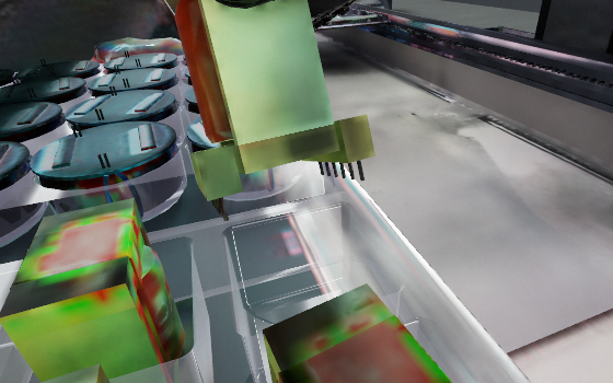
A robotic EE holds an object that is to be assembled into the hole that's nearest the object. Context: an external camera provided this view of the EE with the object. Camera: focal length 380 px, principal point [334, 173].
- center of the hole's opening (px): [305, 254]
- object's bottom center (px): [283, 193]
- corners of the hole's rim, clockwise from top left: [221, 228], [348, 200], [409, 287], [237, 339]
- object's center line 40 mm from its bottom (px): [241, 21]
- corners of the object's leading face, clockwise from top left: [212, 205], [323, 174], [365, 180], [224, 221]
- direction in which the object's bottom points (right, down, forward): [0.21, 0.97, 0.14]
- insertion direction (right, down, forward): [0.03, 0.87, 0.49]
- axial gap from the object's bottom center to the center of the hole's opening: 20.5 mm
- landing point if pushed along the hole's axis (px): [291, 259]
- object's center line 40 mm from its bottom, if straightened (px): [262, 11]
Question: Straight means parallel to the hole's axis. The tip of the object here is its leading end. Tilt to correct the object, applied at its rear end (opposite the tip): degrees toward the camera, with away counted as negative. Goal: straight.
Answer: 23°
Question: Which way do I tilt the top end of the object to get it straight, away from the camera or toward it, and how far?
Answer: Toward the camera, 23 degrees
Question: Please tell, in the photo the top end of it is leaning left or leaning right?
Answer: left
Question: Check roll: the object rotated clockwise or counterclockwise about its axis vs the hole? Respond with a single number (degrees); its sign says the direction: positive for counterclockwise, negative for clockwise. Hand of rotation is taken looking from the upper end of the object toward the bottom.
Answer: 7
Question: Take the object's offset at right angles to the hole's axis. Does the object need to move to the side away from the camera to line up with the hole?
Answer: Yes
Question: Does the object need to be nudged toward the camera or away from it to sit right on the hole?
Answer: Away from it
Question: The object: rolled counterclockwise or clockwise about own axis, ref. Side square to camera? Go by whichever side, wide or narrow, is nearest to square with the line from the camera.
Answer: counterclockwise
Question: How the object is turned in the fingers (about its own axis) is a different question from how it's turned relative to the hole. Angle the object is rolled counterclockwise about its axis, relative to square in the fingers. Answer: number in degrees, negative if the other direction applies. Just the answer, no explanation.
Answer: 0
